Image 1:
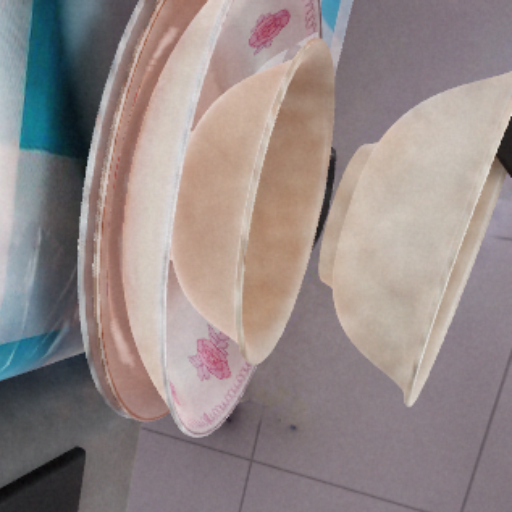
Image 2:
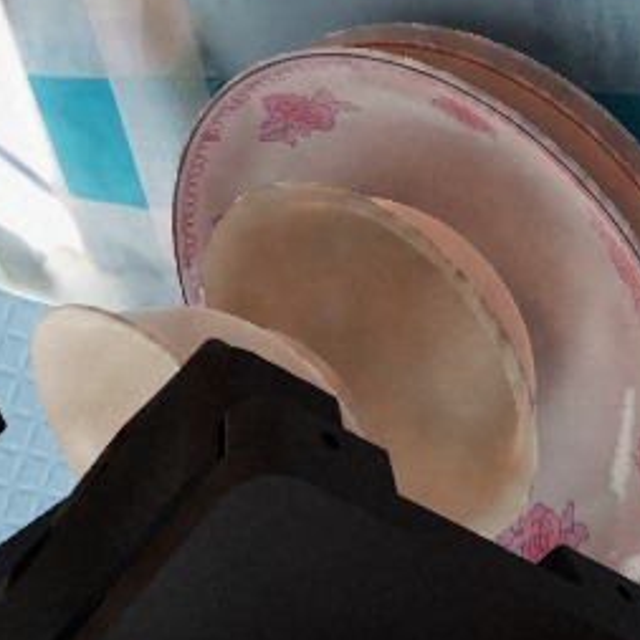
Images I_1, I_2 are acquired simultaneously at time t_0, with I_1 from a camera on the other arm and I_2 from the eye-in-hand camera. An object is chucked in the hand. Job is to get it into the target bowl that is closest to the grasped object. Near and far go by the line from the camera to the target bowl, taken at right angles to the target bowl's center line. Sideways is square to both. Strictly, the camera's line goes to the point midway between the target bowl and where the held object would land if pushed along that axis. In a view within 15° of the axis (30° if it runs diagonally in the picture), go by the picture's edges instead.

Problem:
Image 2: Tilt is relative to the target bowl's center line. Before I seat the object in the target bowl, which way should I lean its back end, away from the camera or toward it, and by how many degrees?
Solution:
Toward the camera, by 5 degrees.
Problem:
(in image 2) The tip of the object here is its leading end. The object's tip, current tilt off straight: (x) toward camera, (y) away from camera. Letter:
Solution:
x
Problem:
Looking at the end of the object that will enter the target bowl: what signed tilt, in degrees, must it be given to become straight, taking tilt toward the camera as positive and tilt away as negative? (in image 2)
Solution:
-5°
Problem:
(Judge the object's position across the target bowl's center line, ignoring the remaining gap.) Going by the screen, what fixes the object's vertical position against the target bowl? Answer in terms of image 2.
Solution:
Bring it lower
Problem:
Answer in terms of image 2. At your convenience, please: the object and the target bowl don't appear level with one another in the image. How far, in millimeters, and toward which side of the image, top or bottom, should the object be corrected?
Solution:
Toward the bottom, 2 mm
